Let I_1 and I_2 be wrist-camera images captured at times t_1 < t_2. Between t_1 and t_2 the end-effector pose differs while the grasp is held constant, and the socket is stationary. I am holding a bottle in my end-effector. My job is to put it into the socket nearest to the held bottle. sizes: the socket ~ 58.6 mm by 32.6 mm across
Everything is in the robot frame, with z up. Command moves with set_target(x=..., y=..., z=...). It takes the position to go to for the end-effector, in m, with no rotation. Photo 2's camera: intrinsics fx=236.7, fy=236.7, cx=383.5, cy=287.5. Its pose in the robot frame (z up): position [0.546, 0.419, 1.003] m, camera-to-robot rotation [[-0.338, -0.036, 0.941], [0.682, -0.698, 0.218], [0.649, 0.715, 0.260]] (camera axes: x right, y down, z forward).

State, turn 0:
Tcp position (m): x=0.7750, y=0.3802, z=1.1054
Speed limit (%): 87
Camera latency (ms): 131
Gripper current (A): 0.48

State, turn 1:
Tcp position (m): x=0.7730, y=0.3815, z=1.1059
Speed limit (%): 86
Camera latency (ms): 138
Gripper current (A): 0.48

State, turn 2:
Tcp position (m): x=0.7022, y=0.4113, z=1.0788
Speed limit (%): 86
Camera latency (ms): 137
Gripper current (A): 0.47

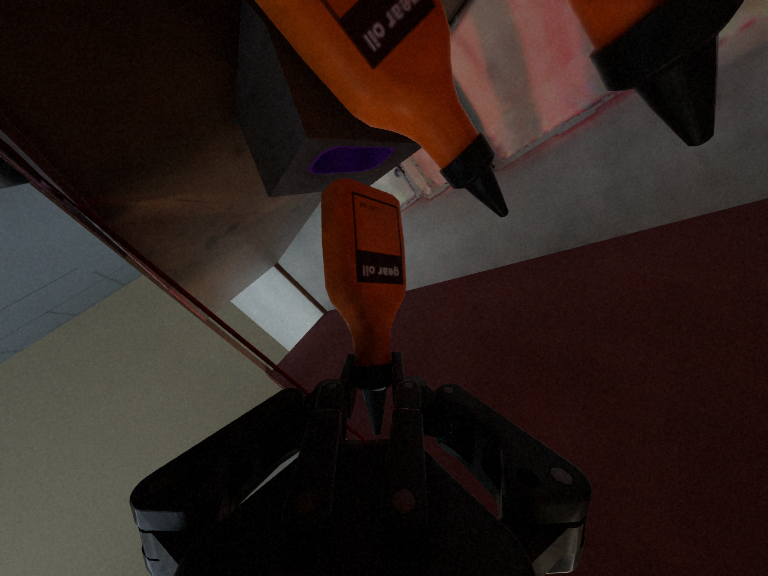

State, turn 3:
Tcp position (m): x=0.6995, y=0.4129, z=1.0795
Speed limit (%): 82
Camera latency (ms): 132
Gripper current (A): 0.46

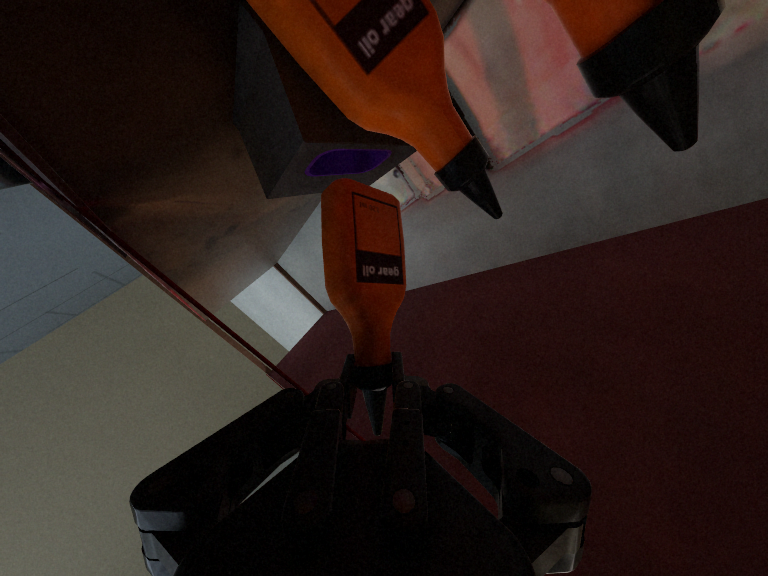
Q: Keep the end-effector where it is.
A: set_target(x=0.6995, y=0.4129, z=1.0795)

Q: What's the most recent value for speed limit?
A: 82%

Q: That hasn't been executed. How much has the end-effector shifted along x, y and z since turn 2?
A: x=-0.0027, y=0.0016, z=0.0007
